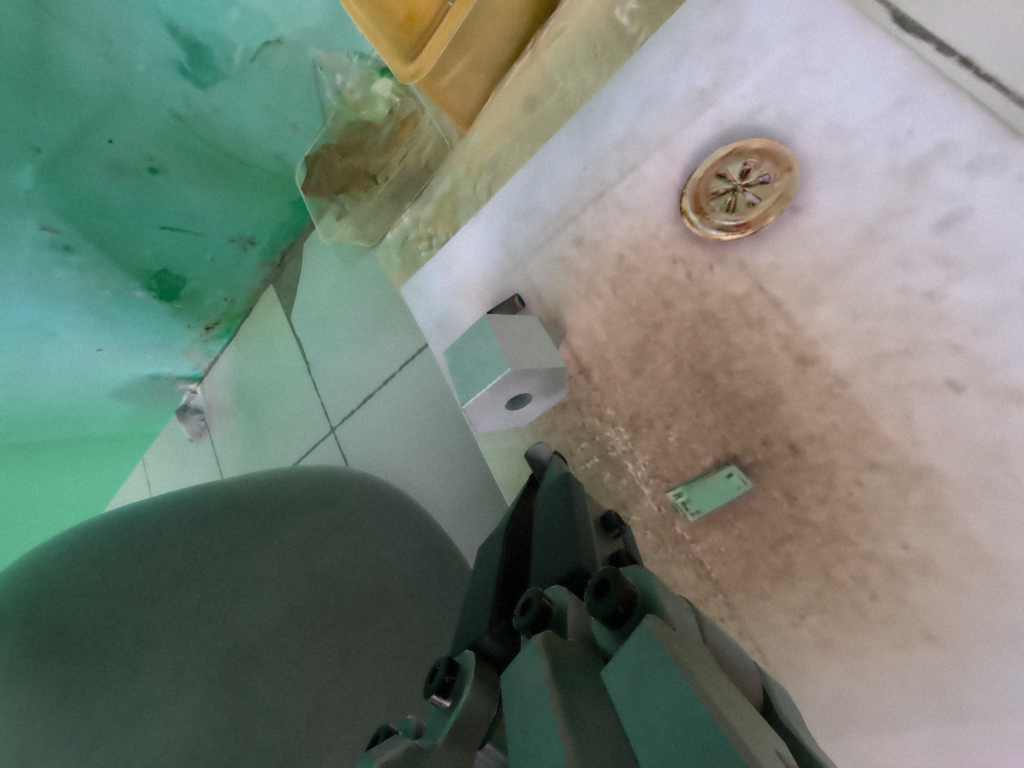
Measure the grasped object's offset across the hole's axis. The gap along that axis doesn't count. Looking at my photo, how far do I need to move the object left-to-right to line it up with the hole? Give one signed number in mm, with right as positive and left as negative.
+1.7 mm
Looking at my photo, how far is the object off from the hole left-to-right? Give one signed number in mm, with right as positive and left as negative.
-1.7 mm
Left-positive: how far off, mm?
1.7 mm
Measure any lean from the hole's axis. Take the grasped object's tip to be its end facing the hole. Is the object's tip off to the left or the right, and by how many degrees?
The left, 8.0°
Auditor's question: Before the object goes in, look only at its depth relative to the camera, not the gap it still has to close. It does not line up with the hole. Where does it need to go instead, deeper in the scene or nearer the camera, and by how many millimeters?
Deeper in the scene, 2.4 mm
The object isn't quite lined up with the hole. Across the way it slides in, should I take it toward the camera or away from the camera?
away
